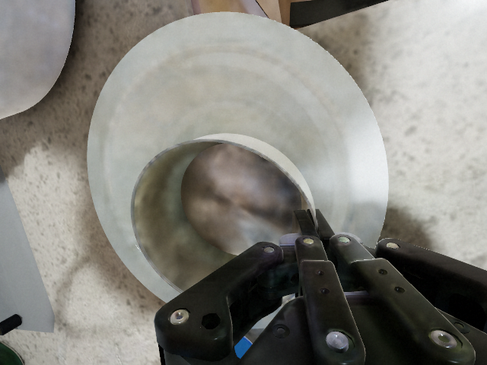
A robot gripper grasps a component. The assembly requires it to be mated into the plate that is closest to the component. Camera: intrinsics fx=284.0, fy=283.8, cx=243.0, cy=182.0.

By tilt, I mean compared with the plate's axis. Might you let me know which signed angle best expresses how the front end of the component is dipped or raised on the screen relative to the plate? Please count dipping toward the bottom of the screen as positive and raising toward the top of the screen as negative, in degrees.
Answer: -9°
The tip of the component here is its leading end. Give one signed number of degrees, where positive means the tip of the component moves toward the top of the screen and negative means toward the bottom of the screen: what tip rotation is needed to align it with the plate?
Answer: -9
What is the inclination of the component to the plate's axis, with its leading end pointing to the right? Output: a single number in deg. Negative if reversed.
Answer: -3
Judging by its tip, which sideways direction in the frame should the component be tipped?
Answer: Right
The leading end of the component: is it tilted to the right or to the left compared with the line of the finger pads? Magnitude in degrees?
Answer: right, 15°
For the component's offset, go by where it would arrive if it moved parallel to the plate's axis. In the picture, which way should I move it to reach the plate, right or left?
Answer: left
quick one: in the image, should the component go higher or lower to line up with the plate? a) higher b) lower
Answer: a
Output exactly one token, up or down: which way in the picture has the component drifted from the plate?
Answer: down
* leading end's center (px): (238, 203)
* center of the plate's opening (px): (212, 188)
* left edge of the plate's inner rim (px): (100, 179)
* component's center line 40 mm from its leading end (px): (218, 234)
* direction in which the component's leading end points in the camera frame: [0.26, -0.37, 0.89]
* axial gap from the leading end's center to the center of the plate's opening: 9 mm
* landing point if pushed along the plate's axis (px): (242, 199)
